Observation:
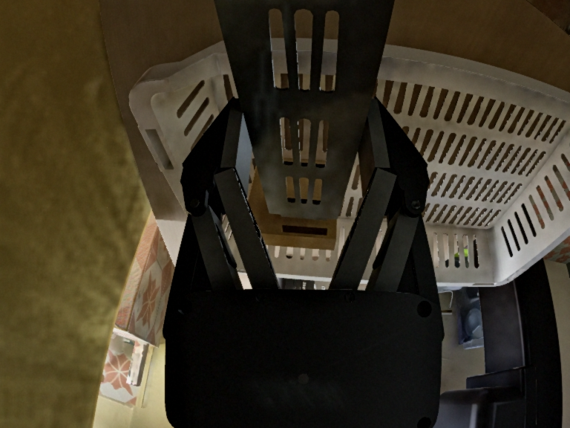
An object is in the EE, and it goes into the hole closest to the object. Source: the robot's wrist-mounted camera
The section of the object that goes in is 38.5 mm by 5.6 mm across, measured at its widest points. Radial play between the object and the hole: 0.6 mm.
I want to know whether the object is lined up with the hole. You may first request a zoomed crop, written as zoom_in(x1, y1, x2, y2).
zoom_in(190, 0, 430, 240)
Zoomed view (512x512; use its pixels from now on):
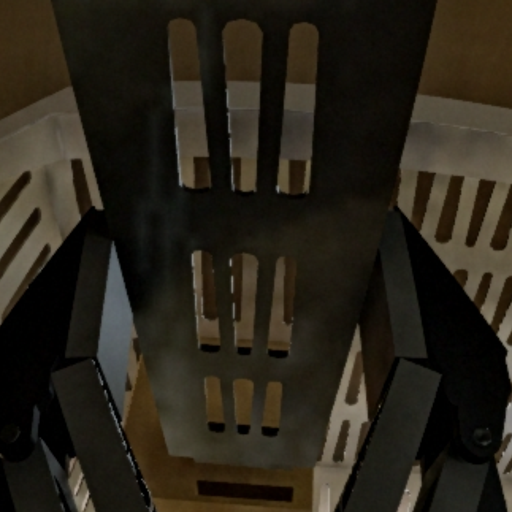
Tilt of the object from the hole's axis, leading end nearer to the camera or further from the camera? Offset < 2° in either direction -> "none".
Further
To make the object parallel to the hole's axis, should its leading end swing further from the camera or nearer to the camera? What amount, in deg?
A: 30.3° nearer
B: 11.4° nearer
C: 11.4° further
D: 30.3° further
B
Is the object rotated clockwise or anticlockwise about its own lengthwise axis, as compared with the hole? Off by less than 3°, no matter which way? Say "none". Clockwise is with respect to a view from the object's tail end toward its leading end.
none
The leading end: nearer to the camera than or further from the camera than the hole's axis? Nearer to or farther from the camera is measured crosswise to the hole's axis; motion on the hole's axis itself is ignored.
Further
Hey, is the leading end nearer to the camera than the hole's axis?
No
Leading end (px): (244, 459)
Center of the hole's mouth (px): (244, 491)
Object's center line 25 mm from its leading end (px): (244, 433)
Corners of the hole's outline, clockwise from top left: (196, 480), (293, 487), (293, 502), (194, 494)
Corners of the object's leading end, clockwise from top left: (195, 448), (293, 457), (292, 470), (193, 462)
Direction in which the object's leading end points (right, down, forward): [0.05, 0.37, 0.93]
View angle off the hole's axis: 30.1°
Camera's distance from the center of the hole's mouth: 25.4 cm
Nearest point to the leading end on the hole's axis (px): (244, 470)
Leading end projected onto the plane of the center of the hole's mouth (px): (243, 480)
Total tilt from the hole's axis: 11.4°
